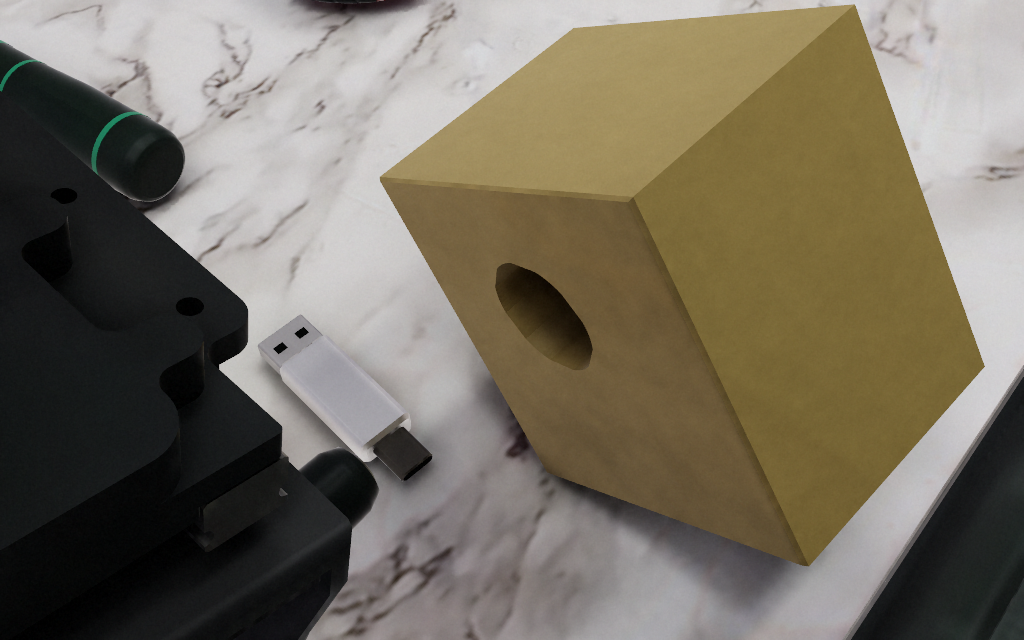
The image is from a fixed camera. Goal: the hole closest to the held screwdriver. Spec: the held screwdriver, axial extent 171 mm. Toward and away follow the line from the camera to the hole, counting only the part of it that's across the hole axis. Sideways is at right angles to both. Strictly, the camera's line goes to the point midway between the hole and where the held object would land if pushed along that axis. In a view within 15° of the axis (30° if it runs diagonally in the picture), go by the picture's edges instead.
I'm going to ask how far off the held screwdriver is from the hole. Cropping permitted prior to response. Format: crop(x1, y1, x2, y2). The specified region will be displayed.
crop(250, 90, 730, 570)
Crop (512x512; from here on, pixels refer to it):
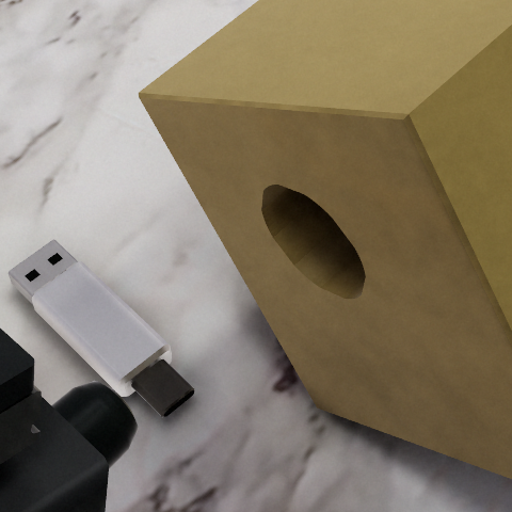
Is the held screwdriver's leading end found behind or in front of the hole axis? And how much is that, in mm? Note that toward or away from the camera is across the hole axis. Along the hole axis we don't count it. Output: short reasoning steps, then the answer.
Leading end at [120, 401], hole at [312, 242]
Gap along the axis ≈ 41.2 mm
Pushed straight in, it lands at [313, 231]
Its miss has a component of 8.3 px toward the viewer
Scale that way ≈ 2.67 px/mm
Offset = 8.3 / 2.67 = 3.1 mm
Answer: in front, 3.1 mm
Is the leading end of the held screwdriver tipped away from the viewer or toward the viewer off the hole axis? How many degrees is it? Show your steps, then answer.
Leading end at [120, 401]
10 mm back along its center line: [68, 447]
If it were straight, that would be at [68, 447]
The difference has a component of 0.2 px away from the viewer
At about 1.48 px/mm, that's 0.2 / 1.48 = 0.1 mm
Its back end leans asin(0.1 / 10) = 1° that way, so its leading end points toward the viewer
Answer: toward, 1 degree
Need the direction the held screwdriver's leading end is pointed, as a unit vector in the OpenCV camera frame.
[0.69, -0.62, 0.39]
